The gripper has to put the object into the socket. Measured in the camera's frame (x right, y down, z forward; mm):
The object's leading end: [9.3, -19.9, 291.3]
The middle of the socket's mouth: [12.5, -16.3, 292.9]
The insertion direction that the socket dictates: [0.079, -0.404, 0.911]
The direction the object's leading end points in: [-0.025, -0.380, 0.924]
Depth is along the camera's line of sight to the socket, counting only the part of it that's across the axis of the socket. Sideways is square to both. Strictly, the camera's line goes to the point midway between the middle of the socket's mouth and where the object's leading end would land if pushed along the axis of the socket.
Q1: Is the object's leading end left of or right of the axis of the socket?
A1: left
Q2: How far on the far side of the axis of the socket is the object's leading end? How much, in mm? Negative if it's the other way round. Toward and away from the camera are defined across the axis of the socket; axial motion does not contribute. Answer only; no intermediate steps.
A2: -3.6
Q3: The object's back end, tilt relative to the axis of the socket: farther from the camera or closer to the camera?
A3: closer
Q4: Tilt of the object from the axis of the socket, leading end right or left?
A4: left
